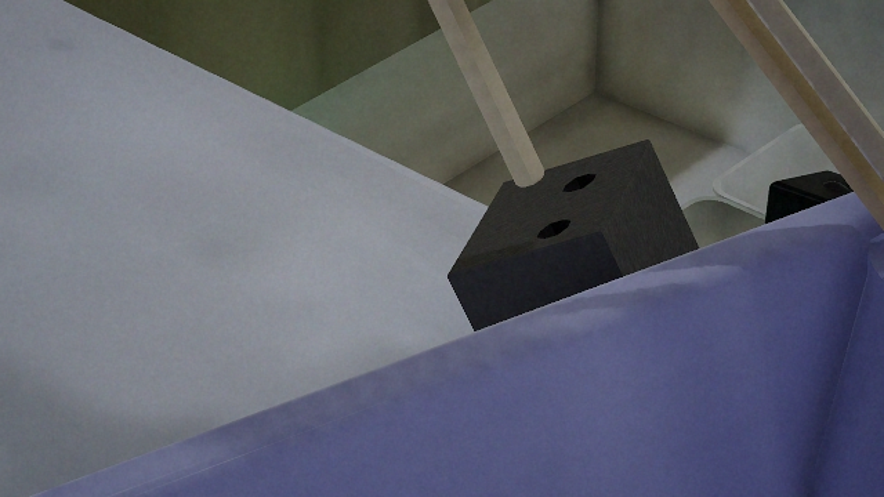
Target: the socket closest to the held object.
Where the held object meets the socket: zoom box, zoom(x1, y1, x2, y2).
zoom(460, 90, 690, 320)
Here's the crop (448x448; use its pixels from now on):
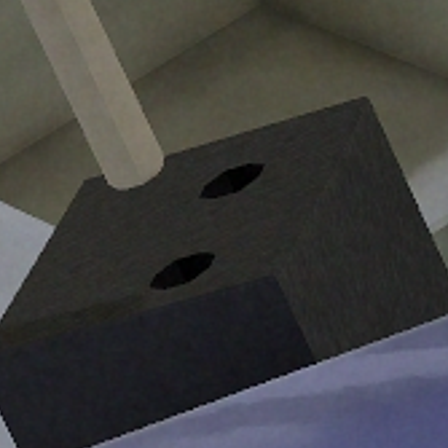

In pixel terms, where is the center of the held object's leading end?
[140, 178]

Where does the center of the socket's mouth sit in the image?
[182, 270]

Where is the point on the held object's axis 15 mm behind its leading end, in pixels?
[79, 50]

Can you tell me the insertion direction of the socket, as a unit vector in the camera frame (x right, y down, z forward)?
[0.42, 0.84, 0.34]

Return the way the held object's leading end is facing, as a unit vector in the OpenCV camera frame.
[0.43, 0.87, 0.26]

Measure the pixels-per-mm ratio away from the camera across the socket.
3.3

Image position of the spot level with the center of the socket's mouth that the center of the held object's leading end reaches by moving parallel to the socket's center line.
[191, 285]

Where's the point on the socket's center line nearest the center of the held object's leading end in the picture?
[131, 164]

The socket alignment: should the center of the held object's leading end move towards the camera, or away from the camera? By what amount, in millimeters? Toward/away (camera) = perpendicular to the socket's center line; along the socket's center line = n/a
away, 5 mm

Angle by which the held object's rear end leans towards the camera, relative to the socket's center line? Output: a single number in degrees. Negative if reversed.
-4

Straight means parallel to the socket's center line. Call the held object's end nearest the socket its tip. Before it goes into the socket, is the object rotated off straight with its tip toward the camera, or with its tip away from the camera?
It's rotated with its tip toward the camera.

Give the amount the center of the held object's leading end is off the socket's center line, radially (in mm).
5 mm
